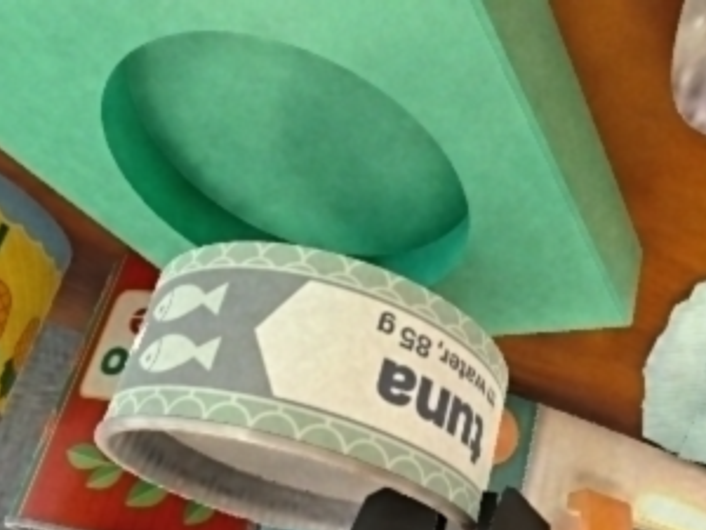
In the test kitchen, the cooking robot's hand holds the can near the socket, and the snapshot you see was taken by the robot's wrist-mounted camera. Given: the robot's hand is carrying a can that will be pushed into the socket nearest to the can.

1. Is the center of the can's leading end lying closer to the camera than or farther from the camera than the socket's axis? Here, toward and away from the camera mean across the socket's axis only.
farther
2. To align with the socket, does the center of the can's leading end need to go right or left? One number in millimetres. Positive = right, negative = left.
-16.2
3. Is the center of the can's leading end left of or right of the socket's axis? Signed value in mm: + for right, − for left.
+16.2
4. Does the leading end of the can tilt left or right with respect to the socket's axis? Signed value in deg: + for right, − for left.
0
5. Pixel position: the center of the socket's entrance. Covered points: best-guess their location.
[288, 198]
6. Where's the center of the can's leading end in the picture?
[333, 350]
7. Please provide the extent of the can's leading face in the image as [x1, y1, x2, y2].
[160, 239, 507, 421]
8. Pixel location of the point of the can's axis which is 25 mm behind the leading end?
[297, 475]
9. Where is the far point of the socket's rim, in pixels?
[271, 283]
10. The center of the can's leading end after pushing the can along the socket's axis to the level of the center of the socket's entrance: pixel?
[364, 248]
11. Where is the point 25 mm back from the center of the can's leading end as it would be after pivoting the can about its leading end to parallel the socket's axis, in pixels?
[296, 475]
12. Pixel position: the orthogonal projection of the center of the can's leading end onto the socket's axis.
[252, 305]
